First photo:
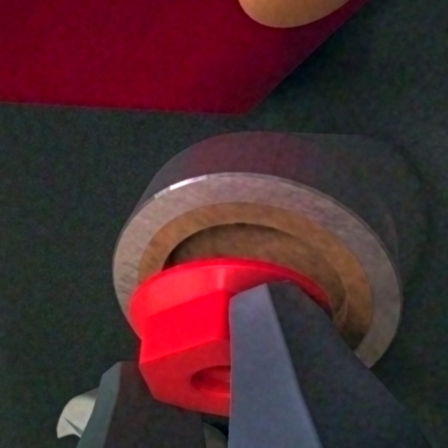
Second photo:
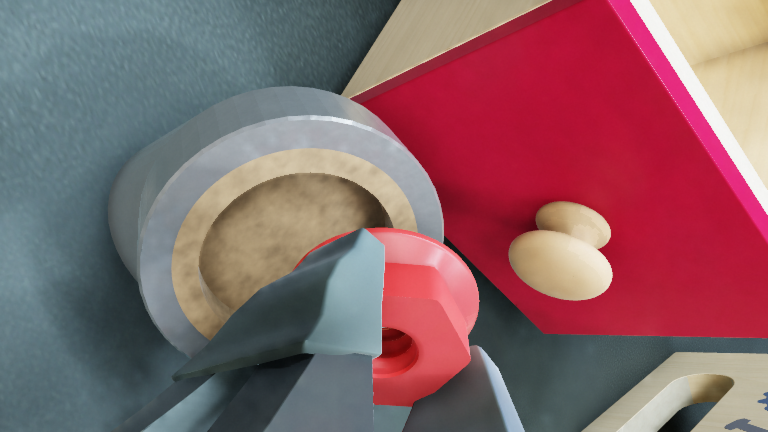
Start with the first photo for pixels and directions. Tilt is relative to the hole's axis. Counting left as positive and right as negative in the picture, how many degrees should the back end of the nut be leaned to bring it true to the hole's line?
12°
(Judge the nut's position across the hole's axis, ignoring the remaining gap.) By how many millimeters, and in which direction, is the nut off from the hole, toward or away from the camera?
11 mm toward the camera
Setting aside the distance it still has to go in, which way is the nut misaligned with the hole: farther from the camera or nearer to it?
Nearer
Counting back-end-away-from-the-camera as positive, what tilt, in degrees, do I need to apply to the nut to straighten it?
-15 degrees
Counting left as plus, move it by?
-3 mm
